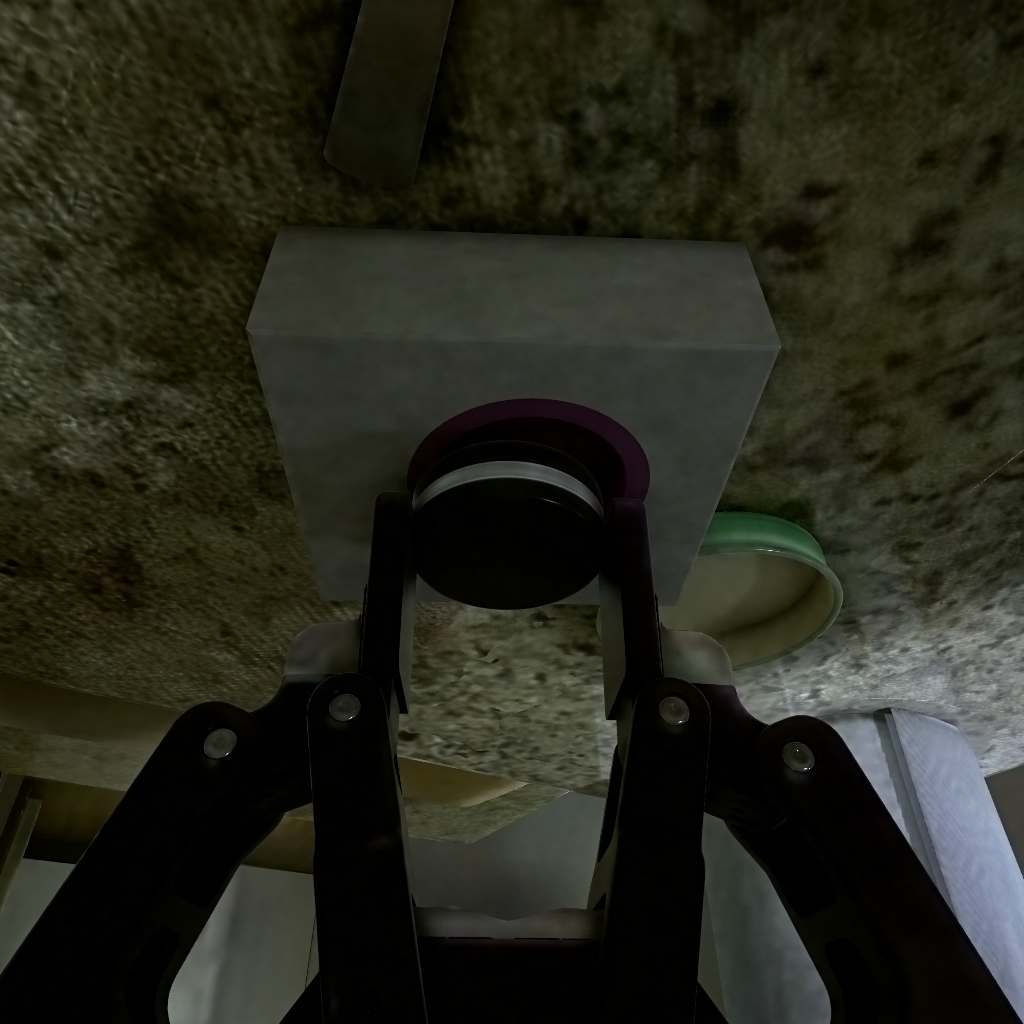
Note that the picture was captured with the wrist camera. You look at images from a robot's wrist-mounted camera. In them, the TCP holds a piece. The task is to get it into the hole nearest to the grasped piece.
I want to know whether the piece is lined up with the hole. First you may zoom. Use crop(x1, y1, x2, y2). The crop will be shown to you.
crop(300, 220, 690, 610)
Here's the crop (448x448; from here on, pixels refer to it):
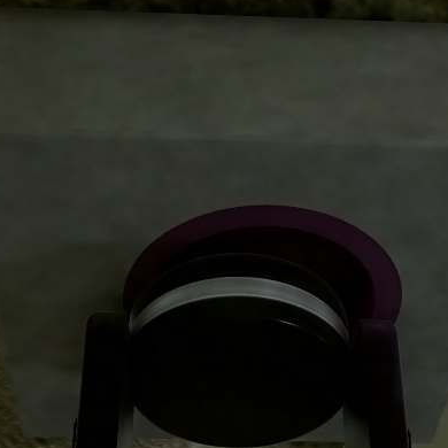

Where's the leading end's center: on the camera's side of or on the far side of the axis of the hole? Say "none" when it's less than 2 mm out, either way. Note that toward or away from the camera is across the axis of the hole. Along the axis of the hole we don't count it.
Far side

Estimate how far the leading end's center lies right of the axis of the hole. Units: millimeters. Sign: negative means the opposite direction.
-4.5
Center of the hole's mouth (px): [262, 307]
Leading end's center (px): [238, 327]
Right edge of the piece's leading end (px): [346, 326]
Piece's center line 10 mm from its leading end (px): [238, 370]
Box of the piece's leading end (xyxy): [129, 251, 347, 390]
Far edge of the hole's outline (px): [262, 374]
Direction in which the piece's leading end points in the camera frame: [0.00, -0.77, 0.64]
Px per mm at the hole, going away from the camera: 3.5
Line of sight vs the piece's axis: 50°
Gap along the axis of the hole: 2.4 mm
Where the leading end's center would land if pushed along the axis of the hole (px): [238, 317]
